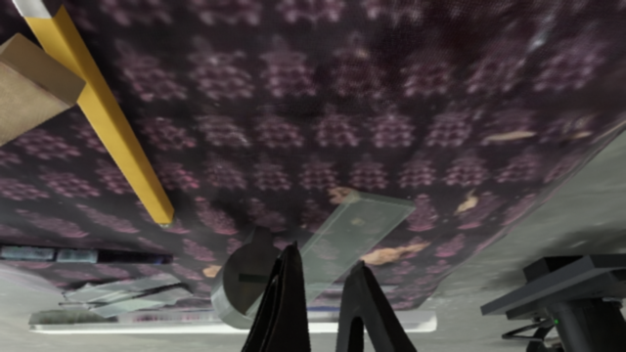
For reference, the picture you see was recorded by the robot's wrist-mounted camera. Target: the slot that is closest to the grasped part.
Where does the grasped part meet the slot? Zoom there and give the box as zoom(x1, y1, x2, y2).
zoom(150, 152, 350, 352)
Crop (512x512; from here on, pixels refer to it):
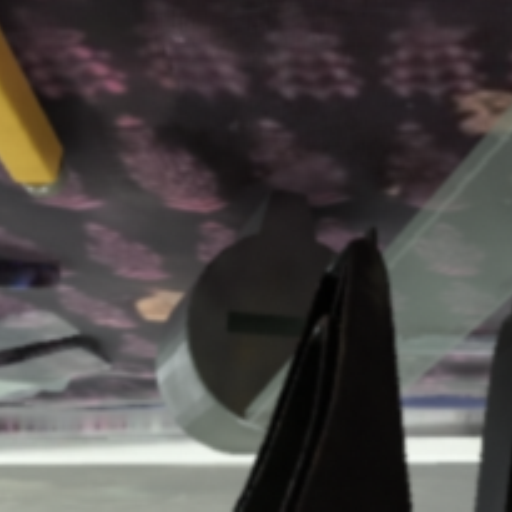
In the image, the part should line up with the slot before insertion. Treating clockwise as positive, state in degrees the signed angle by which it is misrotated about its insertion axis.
-3°
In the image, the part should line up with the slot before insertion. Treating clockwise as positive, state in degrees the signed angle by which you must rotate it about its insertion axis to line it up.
+3°
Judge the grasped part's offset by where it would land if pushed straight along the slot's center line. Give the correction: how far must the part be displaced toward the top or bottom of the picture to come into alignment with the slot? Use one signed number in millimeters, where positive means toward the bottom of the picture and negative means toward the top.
-23.7 mm
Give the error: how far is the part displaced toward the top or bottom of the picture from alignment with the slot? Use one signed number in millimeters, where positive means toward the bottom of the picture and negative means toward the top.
+23.7 mm
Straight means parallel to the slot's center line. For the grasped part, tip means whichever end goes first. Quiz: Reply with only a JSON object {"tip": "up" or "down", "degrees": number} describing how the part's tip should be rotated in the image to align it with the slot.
{"tip": "up", "degrees": 11}
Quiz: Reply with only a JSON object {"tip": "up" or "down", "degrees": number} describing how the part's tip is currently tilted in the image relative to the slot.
{"tip": "down", "degrees": 11}
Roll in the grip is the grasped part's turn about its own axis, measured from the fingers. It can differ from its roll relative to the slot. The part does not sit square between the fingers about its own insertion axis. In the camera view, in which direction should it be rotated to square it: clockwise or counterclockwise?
Clockwise
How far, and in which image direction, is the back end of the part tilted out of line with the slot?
2° to the right
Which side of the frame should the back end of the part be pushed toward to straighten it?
Left
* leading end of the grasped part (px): [307, 418]
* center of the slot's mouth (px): [286, 326]
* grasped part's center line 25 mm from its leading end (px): [357, 368]
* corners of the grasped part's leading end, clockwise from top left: [244, 411], [364, 409], [366, 424], [245, 426]
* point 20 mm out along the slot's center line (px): [315, 302]
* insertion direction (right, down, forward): [-0.43, 0.49, 0.76]
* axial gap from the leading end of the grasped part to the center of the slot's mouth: 18.2 mm
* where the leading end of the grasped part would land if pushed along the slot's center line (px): [279, 433]
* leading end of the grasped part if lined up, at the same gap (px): [312, 304]
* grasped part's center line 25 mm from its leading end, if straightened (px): [353, 393]
